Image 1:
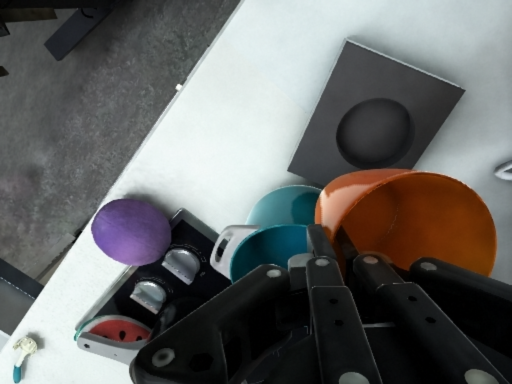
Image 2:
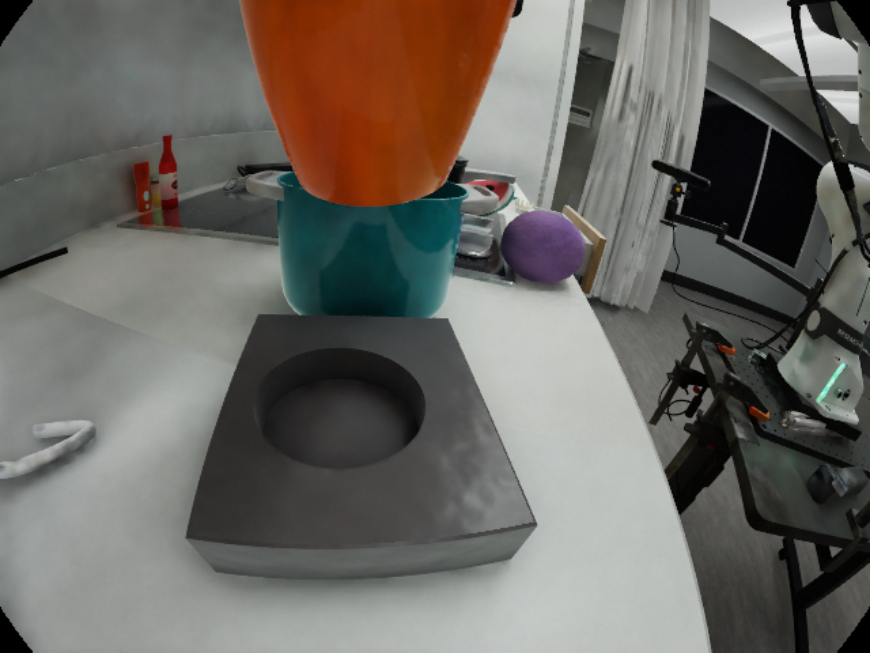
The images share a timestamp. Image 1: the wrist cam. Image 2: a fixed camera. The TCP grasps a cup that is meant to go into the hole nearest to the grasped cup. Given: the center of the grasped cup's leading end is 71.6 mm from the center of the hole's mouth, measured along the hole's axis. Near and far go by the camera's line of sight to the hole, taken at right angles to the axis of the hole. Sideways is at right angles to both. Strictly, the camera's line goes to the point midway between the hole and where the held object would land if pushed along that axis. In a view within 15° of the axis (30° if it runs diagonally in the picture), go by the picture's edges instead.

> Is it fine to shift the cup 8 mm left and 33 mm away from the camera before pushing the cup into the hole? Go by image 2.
No. That move goes the wrong way. Tilt the cup's back end 6.3 degrees right and 20.2 degrees away from the camera, pivoting on its leading end. Shift the cup 8 mm left and 33 mm toward the camera. Then push it straight in.
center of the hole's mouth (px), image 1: [374, 135]
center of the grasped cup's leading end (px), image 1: [352, 210]
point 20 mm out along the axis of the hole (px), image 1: [378, 144]
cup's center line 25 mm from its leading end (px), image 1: [367, 221]
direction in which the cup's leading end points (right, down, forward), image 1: [-0.07, -0.22, 0.97]
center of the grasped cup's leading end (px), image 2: [373, 169]
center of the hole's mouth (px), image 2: [339, 397]
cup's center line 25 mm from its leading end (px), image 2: [373, 100]
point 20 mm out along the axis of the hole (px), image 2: [338, 350]
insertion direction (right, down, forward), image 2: [-0.14, 0.85, 0.50]
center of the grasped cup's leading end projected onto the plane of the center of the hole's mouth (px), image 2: [361, 344]
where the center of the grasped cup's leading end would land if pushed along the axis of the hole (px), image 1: [345, 166]
